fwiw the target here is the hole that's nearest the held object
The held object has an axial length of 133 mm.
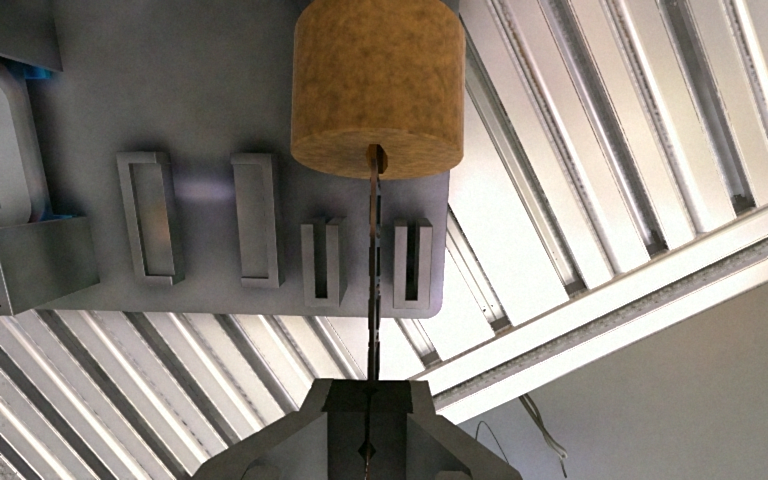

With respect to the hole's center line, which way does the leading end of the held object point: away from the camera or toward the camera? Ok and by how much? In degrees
1° away
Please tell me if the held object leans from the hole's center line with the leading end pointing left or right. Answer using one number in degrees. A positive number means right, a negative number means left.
-1
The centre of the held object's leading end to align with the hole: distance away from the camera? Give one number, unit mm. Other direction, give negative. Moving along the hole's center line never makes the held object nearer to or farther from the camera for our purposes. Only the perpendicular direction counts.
3
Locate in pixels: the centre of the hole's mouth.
(377, 161)
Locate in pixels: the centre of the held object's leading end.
(376, 173)
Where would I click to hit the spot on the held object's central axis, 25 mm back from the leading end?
(375, 254)
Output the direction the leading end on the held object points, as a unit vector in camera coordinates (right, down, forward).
[0.01, -1.00, 0.05]
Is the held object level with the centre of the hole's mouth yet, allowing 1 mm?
no
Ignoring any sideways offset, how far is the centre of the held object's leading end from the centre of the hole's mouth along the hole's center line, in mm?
4 mm
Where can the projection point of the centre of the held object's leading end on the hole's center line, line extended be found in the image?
(377, 175)
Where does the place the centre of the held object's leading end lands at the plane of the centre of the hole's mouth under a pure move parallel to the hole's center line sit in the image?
(376, 159)
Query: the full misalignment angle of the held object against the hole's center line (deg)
2
